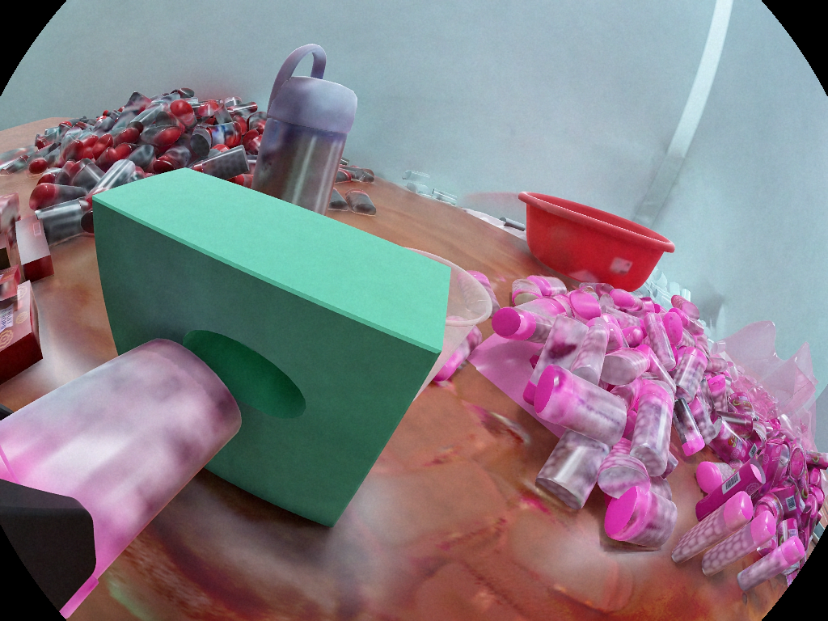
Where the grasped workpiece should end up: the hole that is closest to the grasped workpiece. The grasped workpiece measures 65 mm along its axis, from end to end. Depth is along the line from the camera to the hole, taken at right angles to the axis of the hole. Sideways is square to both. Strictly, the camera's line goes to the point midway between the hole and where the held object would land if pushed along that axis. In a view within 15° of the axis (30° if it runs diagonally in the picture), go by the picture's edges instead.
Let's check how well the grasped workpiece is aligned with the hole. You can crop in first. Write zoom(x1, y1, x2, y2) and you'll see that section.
zoom(10, 200, 410, 600)
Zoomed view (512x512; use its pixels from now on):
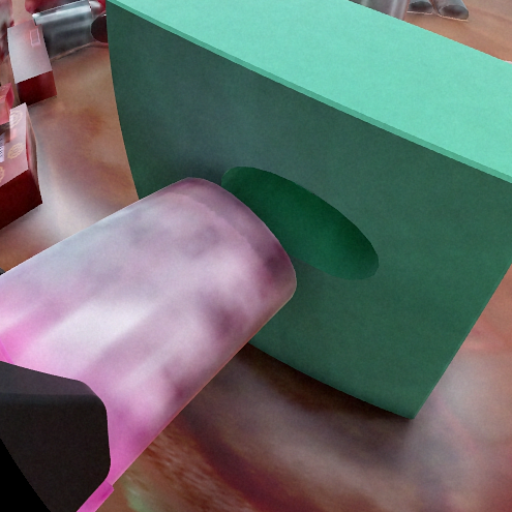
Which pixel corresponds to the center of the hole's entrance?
(292, 222)
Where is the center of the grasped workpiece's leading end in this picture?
(231, 232)
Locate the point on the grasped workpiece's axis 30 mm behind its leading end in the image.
(116, 314)
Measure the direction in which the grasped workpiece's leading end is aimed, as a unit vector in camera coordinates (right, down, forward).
[0.17, -0.28, 0.94]
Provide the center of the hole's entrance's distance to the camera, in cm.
8.0 cm
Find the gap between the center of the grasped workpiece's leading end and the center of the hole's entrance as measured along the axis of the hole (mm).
5.0 mm
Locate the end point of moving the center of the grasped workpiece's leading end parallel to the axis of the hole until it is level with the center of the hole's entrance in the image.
(245, 216)
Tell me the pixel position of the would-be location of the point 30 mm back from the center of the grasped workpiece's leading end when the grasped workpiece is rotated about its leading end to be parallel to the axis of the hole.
(139, 346)
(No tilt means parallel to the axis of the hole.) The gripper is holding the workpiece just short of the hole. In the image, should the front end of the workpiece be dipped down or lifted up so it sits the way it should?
up
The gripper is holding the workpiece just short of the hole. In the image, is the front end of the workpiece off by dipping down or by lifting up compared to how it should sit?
down
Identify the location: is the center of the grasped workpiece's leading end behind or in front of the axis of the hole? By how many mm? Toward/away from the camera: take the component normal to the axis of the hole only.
behind, 11.0 mm
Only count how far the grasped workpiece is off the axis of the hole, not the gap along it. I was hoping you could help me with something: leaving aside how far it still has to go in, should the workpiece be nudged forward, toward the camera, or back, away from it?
forward
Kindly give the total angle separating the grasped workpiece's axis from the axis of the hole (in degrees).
13°
